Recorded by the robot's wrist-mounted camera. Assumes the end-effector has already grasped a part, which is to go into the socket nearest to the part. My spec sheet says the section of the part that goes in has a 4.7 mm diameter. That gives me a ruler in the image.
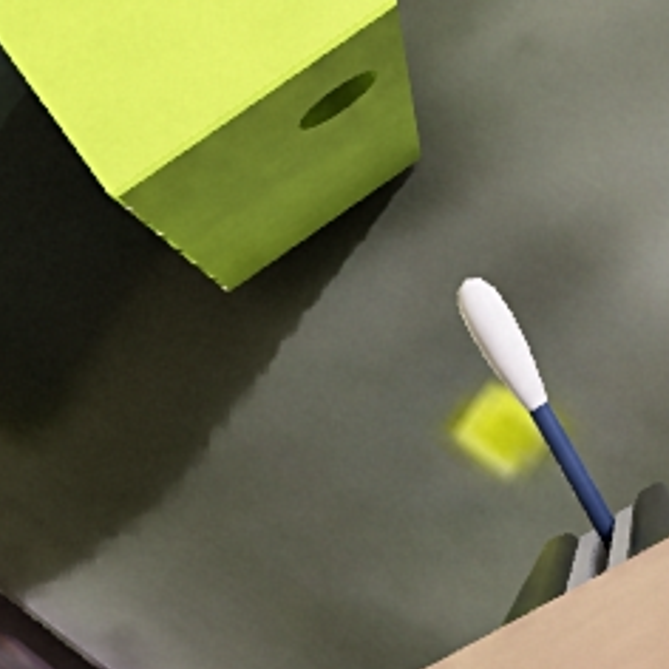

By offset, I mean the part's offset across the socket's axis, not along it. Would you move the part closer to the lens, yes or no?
No

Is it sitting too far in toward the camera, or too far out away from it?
Too far in toward the camera

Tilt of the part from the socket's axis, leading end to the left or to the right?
right

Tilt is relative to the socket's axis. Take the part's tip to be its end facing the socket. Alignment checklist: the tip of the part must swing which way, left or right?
left

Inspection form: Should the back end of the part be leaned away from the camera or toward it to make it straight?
The back end should be leaned 6° toward the camera.

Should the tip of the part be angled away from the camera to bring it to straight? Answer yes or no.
yes

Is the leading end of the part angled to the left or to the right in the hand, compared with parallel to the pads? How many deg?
0°

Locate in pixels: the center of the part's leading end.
(466, 279)

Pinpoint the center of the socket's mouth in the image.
(338, 100)

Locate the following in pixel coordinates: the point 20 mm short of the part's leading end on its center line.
(561, 447)

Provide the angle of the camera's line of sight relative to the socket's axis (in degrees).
77

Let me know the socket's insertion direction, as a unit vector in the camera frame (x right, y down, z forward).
[-0.58, -0.81, -0.01]

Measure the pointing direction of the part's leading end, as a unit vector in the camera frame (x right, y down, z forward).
[-0.49, -0.87, -0.11]

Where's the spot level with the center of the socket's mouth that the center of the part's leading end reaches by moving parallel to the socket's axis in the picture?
(334, 96)

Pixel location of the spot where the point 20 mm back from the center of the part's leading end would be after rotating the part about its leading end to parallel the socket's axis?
(579, 437)
